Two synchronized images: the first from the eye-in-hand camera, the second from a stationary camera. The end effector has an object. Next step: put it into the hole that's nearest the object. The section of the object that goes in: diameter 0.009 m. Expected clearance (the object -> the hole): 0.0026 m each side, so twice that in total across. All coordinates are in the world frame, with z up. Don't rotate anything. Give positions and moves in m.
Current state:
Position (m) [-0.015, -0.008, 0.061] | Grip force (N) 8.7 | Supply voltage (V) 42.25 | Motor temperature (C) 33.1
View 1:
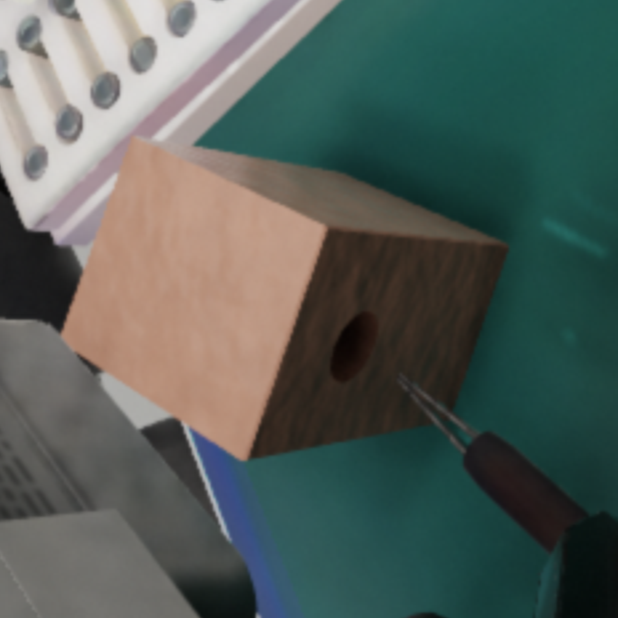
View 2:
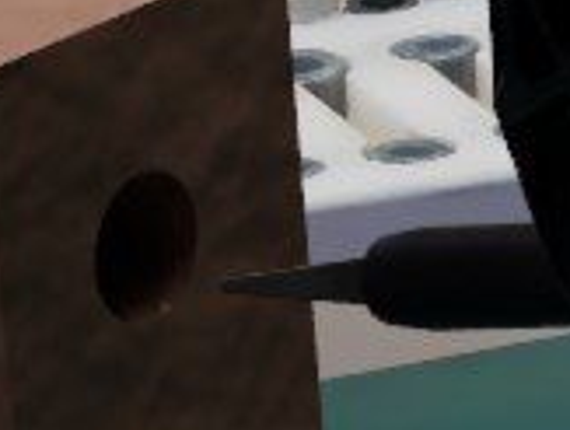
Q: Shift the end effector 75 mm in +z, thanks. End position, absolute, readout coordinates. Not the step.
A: [-0.015, -0.008, 0.136]
